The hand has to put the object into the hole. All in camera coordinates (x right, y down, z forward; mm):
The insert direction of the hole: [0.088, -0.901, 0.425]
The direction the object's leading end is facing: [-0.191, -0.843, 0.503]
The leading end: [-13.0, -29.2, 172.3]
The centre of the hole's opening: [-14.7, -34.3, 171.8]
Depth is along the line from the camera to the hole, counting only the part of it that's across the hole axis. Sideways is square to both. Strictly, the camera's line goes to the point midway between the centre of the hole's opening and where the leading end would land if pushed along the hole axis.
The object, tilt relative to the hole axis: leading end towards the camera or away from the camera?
Away
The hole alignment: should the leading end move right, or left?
Left
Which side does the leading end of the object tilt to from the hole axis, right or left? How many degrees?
15° left
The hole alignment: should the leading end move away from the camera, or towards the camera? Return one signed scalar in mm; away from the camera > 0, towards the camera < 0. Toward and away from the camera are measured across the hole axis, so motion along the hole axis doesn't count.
-2
